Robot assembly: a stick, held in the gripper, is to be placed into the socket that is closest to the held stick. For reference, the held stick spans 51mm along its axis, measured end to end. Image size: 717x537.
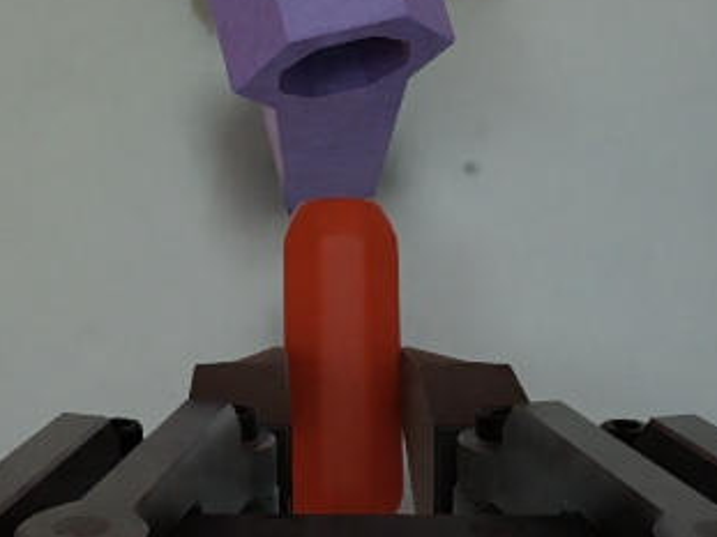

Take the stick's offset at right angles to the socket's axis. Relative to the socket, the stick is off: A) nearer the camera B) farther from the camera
B
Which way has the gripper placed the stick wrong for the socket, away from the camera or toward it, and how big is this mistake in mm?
Away from the camera, 13 mm.
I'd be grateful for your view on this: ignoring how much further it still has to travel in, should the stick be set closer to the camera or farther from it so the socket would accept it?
closer
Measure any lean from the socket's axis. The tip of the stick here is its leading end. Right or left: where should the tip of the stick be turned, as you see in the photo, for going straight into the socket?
left
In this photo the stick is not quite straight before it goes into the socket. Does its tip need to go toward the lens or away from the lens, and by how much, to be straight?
Away from the lens, 7°
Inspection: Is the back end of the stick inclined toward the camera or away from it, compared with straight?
The back end is inclined 7° away from the camera.
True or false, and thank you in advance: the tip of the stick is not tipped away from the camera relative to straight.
True
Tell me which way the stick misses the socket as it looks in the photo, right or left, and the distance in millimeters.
Left, 6 millimeters
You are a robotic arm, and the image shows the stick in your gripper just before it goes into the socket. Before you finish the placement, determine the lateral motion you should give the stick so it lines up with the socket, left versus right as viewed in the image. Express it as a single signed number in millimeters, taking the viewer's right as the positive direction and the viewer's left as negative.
+6 mm
